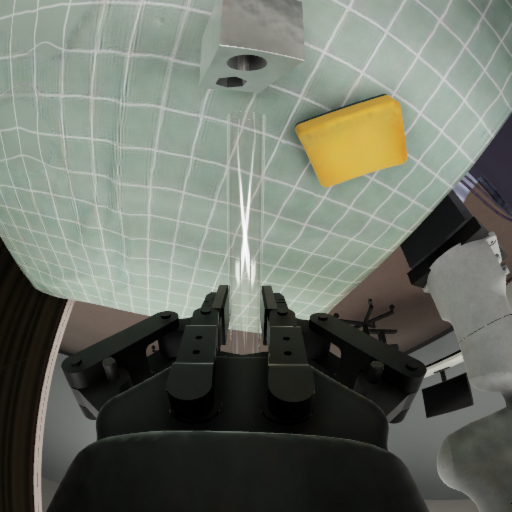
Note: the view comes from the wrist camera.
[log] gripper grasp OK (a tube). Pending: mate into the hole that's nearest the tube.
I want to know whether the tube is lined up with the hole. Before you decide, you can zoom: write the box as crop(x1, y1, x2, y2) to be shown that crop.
crop(80, 0, 370, 290)
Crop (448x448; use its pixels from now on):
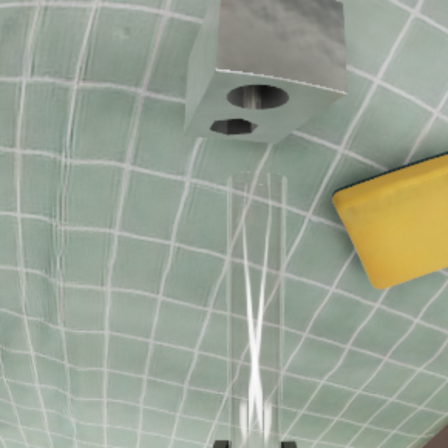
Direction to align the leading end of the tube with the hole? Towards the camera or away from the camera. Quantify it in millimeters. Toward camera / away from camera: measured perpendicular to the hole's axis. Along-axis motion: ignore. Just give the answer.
Towards, 6.1 mm
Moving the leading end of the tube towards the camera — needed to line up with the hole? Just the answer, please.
Yes
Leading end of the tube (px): (257, 177)
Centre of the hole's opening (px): (257, 97)
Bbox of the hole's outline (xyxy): [226, 84, 289, 109]
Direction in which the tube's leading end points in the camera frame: [0.02, -0.94, -0.33]
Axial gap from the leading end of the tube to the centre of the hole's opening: 28.5 mm
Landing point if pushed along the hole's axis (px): (258, 104)
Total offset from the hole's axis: 6.1 mm
